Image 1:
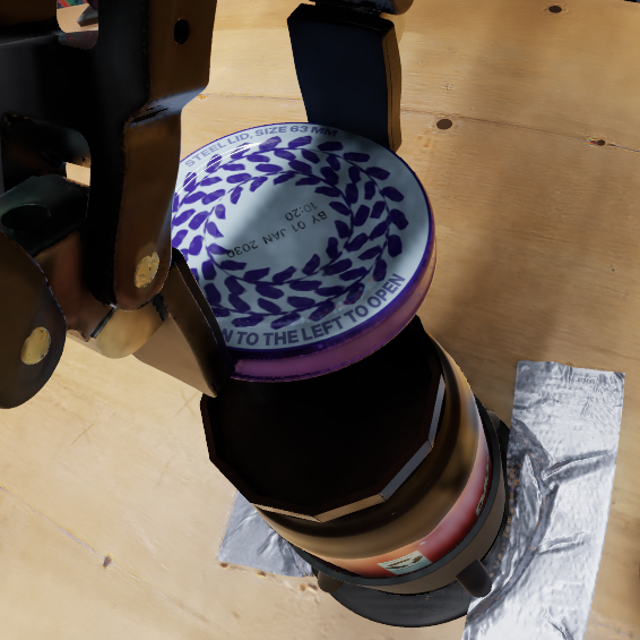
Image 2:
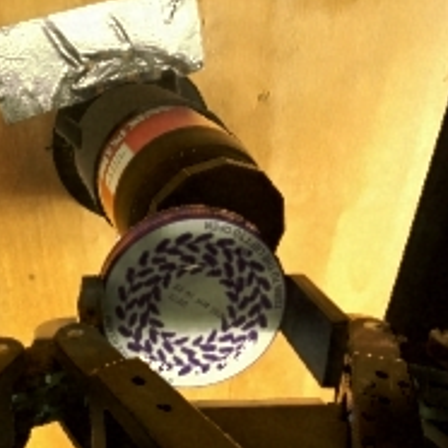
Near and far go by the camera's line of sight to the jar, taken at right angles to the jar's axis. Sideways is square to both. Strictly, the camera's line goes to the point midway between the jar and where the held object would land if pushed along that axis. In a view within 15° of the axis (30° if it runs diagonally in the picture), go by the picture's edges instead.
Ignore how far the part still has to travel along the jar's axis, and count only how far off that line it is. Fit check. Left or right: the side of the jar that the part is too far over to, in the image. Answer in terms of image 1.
Right
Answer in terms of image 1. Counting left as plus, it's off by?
-13 mm
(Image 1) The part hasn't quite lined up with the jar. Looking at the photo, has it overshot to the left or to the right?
It has overshot to the right.
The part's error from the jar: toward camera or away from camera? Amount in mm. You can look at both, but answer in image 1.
Away from camera, 19 mm.
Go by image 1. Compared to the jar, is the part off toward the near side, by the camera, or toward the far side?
Toward the far side, 19 mm.
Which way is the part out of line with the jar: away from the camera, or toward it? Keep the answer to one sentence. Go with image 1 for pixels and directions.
It is out of line away from the camera.
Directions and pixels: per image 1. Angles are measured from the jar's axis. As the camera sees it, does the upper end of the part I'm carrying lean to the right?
Yes
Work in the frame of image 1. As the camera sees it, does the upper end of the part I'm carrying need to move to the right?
No
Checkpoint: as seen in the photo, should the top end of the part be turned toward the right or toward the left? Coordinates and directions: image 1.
left
